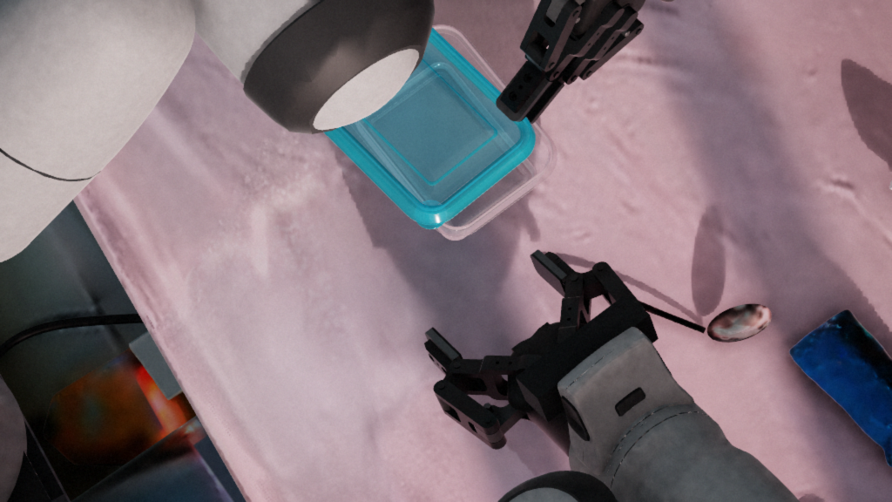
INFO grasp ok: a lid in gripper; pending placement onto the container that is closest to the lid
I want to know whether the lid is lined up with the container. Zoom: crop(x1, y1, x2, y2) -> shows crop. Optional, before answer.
crop(140, 0, 580, 440)
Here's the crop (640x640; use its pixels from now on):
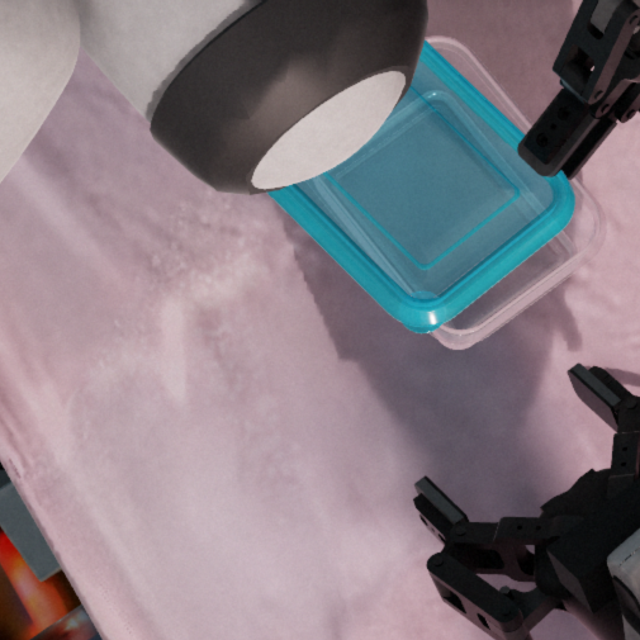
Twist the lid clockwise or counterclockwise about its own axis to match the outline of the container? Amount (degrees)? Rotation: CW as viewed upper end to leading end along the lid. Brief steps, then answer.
Across its leading end, its midline runs from (315, 241) to (490, 105)
Matched to the container, that would run from (310, 235) to (495, 110)
So it's rolled about 4° counterclockwise
Answer: Clockwise, 4°
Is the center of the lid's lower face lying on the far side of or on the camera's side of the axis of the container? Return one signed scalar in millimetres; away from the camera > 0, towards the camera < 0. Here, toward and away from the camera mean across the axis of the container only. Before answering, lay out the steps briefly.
Leading end at (403, 172), container at (449, 183)
Gap along the axis ≈ 28.0 mm
Pushed straight on, it lands at (402, 192)
Its miss has a component of 12.6 px towards the camera
Scale that way ≈ 1.97 px/mm
Offset = 12.6 / 1.97 = 6.4 mm
Answer: -6.4
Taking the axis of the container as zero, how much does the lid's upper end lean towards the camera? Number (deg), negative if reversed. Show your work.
If it were straight, the lid would be seen about 20° from end-on
It's seen about 29° from end-on
Its upper end leans 29 - 20 = 9° away from the camera, so its leading end points towards the camera
Answer: -9
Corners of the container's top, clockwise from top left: (281, 137), (446, 20), (618, 228), (453, 350)
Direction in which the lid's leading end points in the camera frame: [-0.01, 0.45, 0.89]
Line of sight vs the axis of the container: 20°
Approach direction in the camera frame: [-0.03, 0.29, 0.96]
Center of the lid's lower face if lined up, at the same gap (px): (451, 162)
